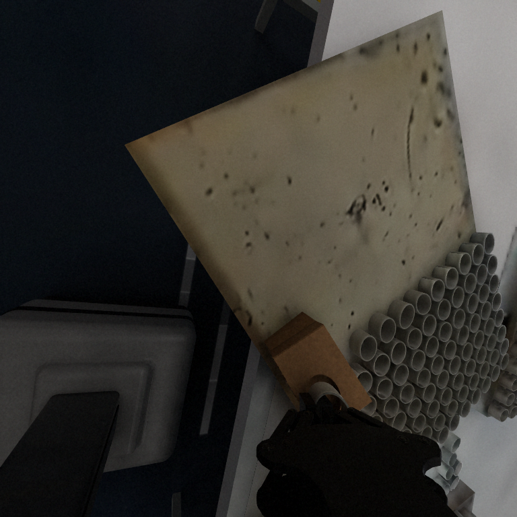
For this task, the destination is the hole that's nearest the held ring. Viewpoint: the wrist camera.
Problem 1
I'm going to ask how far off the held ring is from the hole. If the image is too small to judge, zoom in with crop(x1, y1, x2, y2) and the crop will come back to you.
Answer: crop(270, 350, 370, 450)
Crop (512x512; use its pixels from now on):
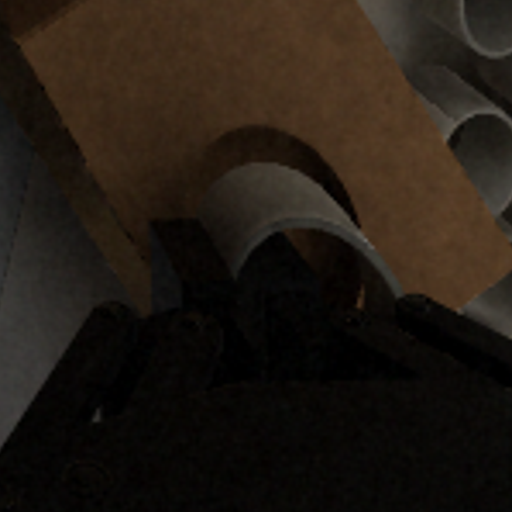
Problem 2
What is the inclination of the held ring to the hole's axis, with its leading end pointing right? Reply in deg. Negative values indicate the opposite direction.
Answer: -1
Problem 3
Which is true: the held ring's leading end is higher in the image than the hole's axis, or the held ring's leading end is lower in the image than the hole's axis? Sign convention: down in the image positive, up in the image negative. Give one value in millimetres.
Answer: +2
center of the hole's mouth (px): (274, 236)
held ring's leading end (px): (279, 274)
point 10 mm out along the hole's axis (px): (294, 266)
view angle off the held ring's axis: 31°
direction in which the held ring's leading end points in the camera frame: [-0.03, 0.13, 0.99]
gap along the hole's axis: 9 mm
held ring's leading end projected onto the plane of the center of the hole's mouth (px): (262, 247)
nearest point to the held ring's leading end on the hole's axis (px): (292, 263)
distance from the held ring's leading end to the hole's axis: 3 mm
